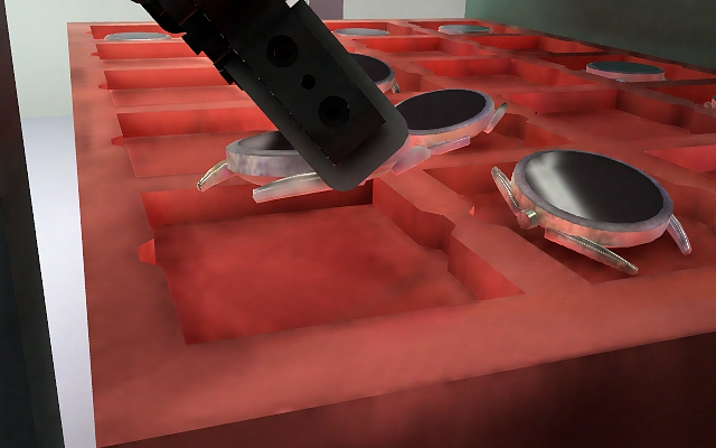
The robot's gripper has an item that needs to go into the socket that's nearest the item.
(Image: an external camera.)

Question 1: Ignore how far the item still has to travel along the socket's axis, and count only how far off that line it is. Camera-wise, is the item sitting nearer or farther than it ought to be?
farther

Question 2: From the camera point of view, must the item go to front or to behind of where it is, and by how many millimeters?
To front, 6.5 mm

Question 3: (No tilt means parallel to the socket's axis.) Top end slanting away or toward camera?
away

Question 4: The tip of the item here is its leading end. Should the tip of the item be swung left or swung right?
It should be swung left.

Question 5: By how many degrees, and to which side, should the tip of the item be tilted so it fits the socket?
5° to the left

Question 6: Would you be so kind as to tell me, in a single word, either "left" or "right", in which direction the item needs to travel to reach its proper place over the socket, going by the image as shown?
left
